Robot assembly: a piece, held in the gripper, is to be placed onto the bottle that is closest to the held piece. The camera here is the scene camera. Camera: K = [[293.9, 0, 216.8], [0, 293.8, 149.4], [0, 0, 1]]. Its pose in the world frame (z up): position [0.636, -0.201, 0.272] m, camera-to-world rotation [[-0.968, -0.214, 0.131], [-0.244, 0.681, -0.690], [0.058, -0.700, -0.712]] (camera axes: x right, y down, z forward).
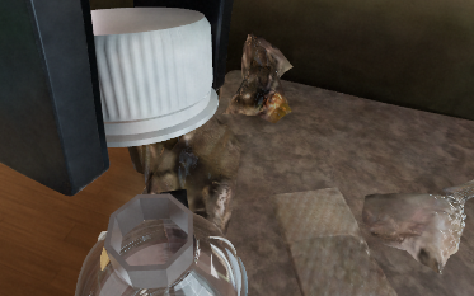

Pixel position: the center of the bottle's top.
(150, 228)
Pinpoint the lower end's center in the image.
(138, 106)
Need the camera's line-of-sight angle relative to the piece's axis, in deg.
67°
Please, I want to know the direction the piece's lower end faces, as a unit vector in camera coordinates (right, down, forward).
[0.02, 0.84, 0.54]
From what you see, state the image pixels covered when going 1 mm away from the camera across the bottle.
3.3
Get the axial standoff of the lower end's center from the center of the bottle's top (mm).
37.4 mm
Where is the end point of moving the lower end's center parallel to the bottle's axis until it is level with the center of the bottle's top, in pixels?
(155, 213)
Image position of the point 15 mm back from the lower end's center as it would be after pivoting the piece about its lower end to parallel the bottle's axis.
(125, 28)
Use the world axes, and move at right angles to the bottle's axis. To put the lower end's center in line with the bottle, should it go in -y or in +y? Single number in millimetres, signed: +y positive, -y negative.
4.9
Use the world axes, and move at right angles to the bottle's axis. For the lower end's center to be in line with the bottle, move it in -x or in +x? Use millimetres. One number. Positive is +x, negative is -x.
-0.5
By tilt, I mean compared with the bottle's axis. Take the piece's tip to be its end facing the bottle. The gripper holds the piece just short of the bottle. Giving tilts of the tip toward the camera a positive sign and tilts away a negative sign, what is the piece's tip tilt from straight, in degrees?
+14°
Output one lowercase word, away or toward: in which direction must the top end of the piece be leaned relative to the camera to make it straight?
toward
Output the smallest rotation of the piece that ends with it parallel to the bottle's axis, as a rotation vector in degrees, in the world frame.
[-11, -7, 0]
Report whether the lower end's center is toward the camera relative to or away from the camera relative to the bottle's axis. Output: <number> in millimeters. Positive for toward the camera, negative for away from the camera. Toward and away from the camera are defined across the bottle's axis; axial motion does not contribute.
-4.4
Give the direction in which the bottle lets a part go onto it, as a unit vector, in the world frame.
[0.00, 0.00, -1.00]
